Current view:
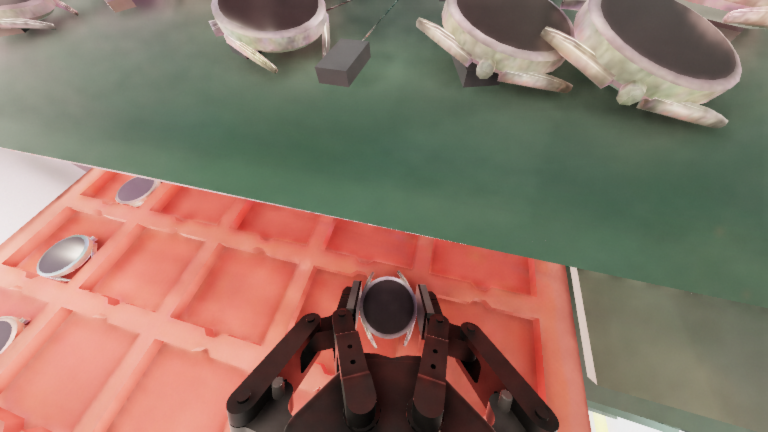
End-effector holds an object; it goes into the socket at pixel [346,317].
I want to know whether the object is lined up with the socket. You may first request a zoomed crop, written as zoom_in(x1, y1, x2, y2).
zoom_in(220, 42, 610, 432)
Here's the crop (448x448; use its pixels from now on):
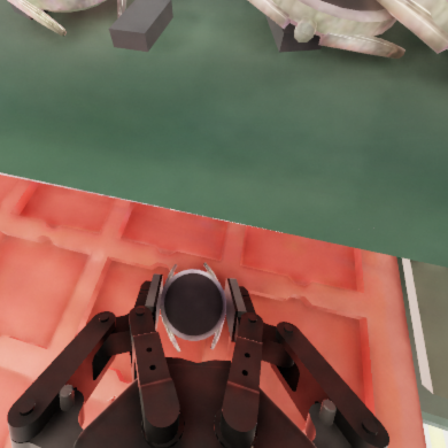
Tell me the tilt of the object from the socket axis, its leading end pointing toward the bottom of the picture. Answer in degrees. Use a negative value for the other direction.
-4
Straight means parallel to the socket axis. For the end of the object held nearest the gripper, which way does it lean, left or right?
right
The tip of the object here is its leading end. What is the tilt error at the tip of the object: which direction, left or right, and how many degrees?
Left, 6°
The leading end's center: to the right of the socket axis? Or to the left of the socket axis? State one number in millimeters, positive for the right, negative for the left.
34.4
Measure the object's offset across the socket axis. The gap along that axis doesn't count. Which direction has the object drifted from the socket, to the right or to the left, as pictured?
It has drifted to the right.
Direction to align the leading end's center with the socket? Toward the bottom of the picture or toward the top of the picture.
Down
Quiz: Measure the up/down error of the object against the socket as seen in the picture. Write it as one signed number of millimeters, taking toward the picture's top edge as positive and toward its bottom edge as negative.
+7.3 mm
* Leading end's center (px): (192, 304)
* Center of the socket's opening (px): (145, 316)
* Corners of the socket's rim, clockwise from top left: (109, 250), (218, 276), (193, 404), (63, 362)
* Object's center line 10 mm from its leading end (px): (193, 302)
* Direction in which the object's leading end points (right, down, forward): [-0.05, 0.45, 0.89]
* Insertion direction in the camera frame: [0.05, 0.52, 0.86]
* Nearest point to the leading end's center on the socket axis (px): (144, 315)
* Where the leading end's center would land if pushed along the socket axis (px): (192, 305)
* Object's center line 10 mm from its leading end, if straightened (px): (192, 301)
